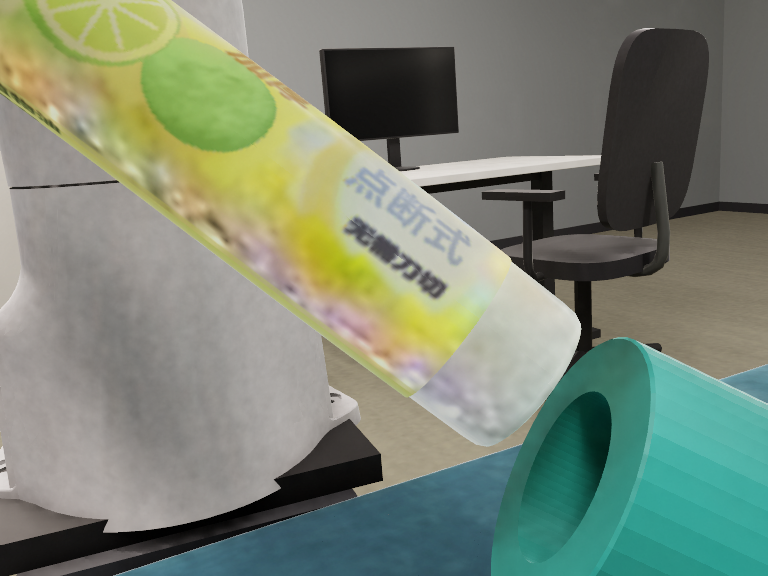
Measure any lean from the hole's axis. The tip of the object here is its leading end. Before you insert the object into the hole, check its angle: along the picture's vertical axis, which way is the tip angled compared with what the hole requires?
Down
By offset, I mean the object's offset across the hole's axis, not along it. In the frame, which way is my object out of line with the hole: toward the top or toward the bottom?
top
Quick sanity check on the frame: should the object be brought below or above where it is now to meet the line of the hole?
Below
